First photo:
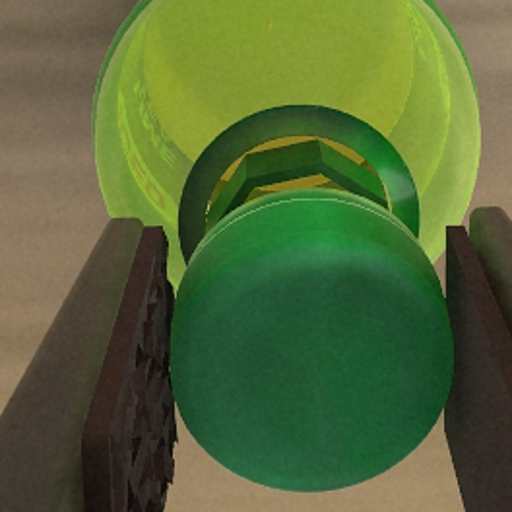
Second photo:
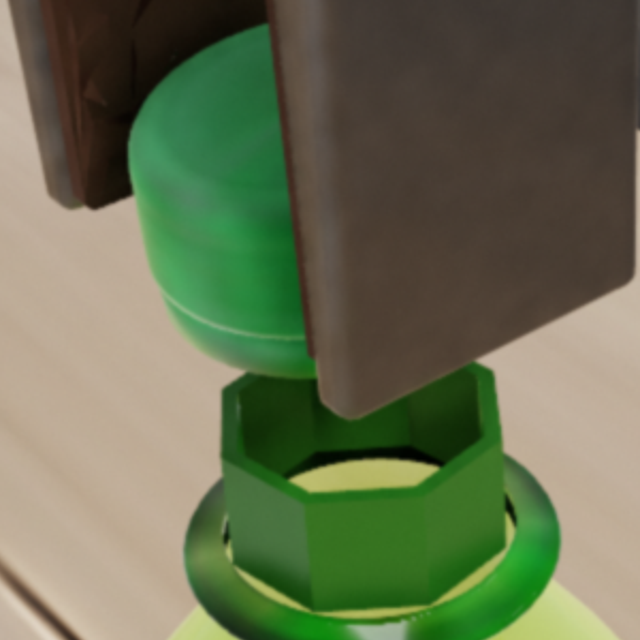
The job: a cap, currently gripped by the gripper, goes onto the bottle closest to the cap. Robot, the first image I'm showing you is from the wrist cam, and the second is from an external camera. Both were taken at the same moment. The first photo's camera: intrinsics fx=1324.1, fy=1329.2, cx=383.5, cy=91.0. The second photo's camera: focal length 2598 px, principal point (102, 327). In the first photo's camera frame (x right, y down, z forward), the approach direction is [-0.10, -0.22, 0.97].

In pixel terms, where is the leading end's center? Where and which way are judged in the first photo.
(308, 307)
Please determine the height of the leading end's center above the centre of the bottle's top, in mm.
15.1 mm
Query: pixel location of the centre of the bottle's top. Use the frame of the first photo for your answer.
(303, 258)
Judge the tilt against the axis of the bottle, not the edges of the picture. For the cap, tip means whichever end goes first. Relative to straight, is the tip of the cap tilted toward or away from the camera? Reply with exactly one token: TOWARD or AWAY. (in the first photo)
TOWARD
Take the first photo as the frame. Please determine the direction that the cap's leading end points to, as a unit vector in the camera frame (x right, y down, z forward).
[-0.09, -0.31, 0.95]
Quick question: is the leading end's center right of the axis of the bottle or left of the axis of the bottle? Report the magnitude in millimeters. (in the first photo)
Left, 0.1 mm
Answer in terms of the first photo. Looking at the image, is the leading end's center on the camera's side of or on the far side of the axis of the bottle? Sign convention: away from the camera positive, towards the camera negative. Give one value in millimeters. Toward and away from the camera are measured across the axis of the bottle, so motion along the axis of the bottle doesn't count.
+0.4
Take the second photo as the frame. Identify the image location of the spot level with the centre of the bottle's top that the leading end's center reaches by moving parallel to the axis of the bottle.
(354, 414)
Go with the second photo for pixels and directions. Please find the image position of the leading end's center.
(341, 262)
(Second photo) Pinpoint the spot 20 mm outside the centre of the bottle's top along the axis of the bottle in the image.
(341, 208)
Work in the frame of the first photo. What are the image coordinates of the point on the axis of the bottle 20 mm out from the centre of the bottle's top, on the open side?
(311, 320)
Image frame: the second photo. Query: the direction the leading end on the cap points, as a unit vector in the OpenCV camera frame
[0.21, 0.78, 0.59]
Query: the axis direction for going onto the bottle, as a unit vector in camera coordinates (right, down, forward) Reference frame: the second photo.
[0.12, 0.82, 0.56]
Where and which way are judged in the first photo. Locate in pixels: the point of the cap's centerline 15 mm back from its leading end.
(314, 375)
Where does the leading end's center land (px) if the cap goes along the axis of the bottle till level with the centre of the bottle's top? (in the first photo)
(303, 261)
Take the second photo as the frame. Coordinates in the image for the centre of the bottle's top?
(358, 412)
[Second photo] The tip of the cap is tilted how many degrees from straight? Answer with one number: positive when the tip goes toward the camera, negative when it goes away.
-2°
